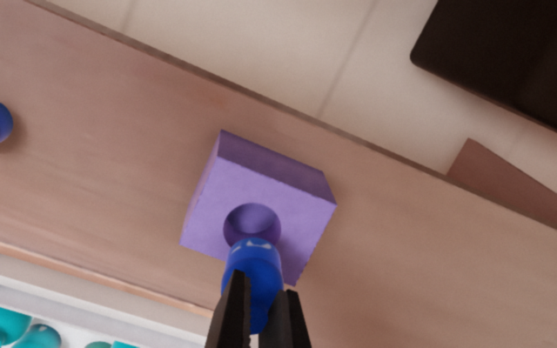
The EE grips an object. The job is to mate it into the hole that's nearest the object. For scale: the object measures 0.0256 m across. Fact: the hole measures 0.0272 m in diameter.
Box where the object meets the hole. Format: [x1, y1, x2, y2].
[140, 148, 340, 348]
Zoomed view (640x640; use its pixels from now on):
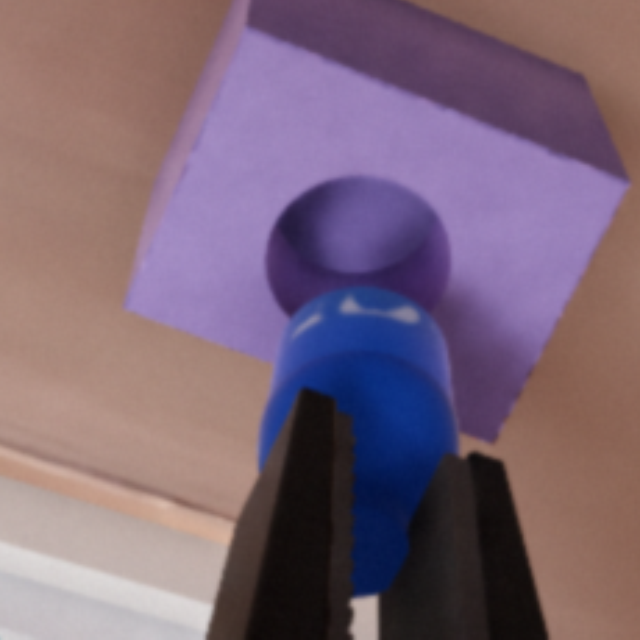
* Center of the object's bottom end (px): (362, 357)
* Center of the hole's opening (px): (358, 261)
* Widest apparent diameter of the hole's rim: 186 px
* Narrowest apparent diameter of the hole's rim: 168 px
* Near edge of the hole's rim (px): (355, 175)
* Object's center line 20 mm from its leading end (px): (358, 446)
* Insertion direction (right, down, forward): [-0.06, -0.33, 0.94]
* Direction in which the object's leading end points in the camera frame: [-0.02, -0.42, 0.91]
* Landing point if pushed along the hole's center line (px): (360, 299)
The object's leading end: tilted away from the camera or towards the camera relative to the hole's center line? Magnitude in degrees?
5° towards
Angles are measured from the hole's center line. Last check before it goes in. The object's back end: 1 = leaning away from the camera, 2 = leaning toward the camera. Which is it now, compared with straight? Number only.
1
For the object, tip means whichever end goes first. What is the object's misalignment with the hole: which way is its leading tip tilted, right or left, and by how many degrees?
Right, 2 degrees
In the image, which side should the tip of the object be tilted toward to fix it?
Left
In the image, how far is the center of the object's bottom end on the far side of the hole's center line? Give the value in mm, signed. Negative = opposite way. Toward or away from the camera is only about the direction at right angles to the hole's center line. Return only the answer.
+6
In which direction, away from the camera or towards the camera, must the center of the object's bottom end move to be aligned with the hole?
Towards
